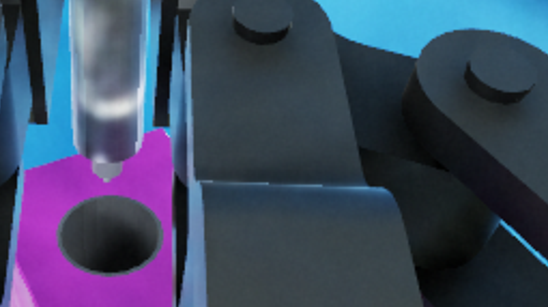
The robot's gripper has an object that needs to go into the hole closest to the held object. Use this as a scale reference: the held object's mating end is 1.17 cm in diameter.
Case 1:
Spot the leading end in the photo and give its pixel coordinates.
(107, 181)
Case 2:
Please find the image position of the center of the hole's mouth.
(110, 233)
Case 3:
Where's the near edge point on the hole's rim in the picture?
(110, 273)
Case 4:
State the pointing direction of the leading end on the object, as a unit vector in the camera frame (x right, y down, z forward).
[0.00, 0.78, 0.63]
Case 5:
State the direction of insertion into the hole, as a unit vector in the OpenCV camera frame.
[0.01, 0.79, 0.61]
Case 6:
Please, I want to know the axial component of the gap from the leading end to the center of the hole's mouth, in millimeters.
5.0
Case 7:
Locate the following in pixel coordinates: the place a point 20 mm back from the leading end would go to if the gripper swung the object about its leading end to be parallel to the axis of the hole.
(105, 92)
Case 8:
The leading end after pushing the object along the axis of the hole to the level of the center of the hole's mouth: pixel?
(107, 200)
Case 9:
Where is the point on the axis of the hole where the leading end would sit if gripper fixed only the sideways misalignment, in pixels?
(109, 213)
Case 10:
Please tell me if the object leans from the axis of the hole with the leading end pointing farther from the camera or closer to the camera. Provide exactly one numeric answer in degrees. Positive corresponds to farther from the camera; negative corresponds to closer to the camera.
1
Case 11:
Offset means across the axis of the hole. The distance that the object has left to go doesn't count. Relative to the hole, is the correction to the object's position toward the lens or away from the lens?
Toward the lens
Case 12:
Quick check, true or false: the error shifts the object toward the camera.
False
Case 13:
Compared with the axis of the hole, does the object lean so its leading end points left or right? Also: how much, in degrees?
1° left
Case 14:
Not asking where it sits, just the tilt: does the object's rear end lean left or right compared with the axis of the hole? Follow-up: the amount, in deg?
1° right
